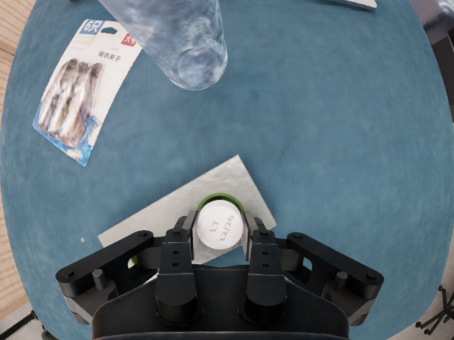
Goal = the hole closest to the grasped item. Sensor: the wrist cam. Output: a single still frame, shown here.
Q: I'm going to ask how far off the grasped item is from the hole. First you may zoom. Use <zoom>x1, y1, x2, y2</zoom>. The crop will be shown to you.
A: <zoom>180, 160, 280, 260</zoom>
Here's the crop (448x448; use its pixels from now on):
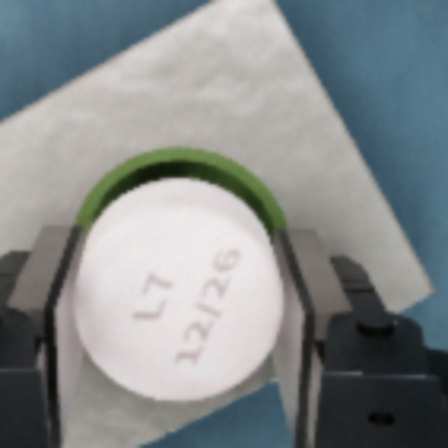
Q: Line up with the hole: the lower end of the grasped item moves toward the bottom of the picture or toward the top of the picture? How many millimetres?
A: 0.4 mm up
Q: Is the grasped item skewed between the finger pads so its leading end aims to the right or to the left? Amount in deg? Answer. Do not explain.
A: 1° left
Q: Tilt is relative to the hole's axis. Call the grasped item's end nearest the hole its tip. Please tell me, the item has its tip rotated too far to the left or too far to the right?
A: Too far to the left.
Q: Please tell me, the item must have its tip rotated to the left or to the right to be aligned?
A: To the right.
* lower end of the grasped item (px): (178, 272)
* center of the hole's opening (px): (180, 257)
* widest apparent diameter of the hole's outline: 197 px
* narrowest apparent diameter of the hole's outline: 189 px
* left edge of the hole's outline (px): (82, 255)
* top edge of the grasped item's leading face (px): (177, 178)
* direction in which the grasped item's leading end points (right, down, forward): [-0.05, -0.06, 1.00]
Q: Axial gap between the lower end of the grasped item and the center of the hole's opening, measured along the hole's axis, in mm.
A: Unclear from nearly end-on: roughly 2 to 20 mm. A side view would help.
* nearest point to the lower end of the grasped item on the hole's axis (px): (177, 269)
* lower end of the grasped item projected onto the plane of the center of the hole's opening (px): (181, 259)
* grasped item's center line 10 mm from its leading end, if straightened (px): (174, 288)
